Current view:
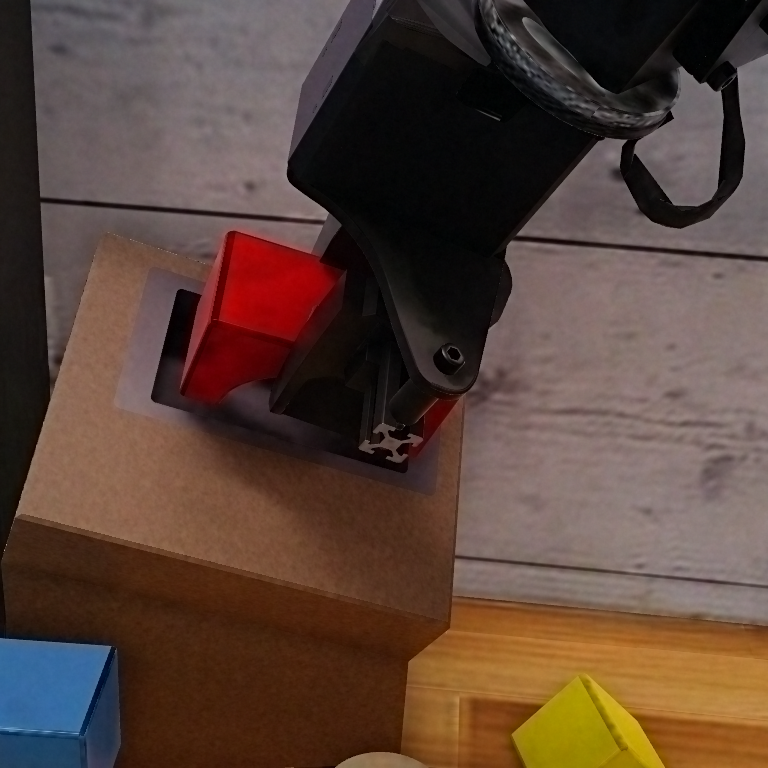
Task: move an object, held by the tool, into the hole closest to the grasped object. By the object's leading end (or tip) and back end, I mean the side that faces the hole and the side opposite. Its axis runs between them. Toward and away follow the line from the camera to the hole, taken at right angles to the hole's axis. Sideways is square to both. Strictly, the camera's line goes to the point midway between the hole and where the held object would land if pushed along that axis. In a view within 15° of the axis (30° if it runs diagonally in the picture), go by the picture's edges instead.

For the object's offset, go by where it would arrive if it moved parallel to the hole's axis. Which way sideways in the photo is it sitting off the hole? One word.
right
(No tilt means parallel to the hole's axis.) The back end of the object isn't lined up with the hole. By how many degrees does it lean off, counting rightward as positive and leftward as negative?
-2°
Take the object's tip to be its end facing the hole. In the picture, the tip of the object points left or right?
right
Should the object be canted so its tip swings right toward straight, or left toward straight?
Left
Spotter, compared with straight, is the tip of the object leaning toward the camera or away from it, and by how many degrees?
Toward the camera, 3°
